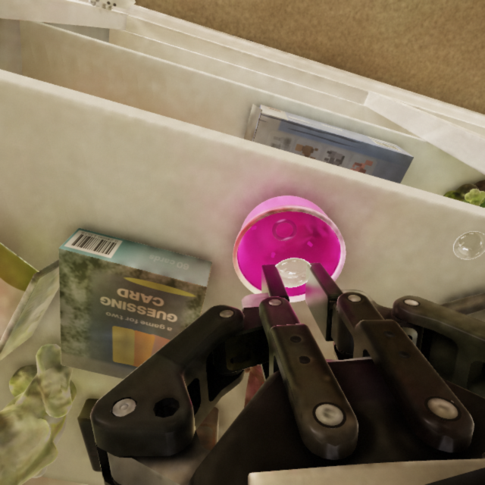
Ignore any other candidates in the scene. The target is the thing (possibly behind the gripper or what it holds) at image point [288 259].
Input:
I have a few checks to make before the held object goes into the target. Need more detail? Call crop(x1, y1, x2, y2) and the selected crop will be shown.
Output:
crop(210, 180, 400, 370)
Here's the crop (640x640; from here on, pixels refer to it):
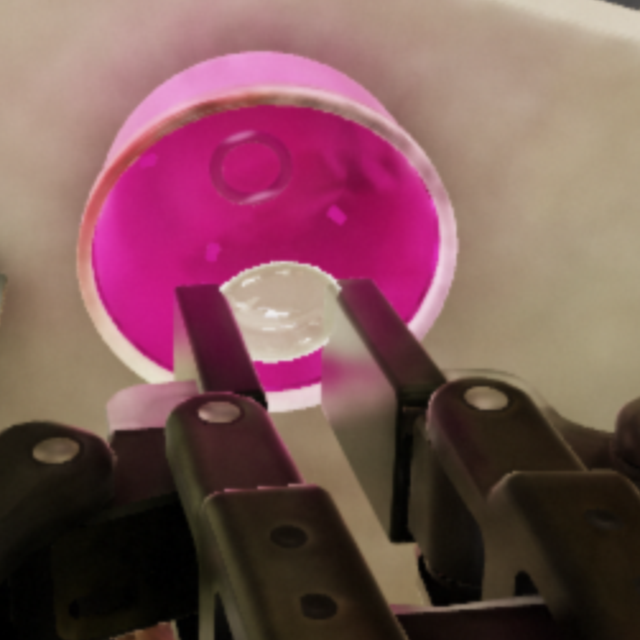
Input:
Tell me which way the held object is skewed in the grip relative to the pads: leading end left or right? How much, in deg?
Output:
right, 1 deg
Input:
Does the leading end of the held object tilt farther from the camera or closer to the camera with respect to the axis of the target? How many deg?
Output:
closer, 18 deg
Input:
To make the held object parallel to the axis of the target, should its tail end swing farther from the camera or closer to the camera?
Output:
closer
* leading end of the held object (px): x=274, y=295
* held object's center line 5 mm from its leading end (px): x=279, y=323
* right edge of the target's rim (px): x=444, y=241
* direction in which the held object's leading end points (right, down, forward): [-0.06, -0.74, 0.67]
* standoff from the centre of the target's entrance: 0.81 cm
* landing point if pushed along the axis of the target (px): x=269, y=265
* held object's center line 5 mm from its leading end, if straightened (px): x=277, y=315
